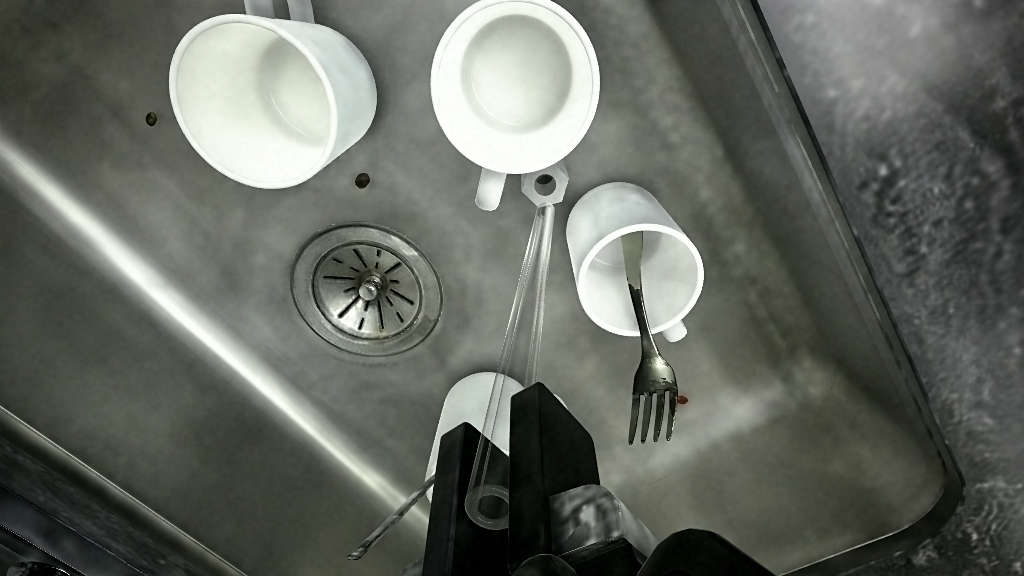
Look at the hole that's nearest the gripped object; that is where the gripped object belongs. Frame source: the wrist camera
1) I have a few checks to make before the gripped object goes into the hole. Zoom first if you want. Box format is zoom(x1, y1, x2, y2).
zoom(490, 150, 590, 250)
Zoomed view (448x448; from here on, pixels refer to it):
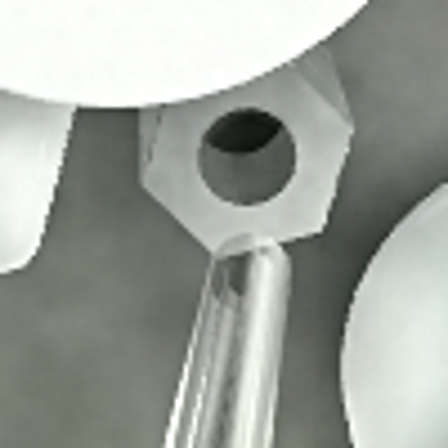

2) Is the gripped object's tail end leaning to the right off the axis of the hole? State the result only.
No

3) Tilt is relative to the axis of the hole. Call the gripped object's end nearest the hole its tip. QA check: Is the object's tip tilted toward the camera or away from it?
The tip is tilted 5° away from the camera.

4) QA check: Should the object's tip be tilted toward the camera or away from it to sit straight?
The tip should be tilted 5° toward the camera.

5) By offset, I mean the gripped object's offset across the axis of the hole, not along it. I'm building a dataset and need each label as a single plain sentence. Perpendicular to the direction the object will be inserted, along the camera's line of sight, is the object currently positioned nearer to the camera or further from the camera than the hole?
It is positioned further from the camera.

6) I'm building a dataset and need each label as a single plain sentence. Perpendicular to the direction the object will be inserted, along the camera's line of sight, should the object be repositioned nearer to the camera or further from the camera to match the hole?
It should be repositioned nearer to the camera.
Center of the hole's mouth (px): (247, 157)
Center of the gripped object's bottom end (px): (249, 274)
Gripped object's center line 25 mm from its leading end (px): (240, 329)
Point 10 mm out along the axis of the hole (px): (250, 178)
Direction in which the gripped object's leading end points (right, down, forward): [0.11, -0.39, 0.92]
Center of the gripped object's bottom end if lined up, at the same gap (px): (255, 212)
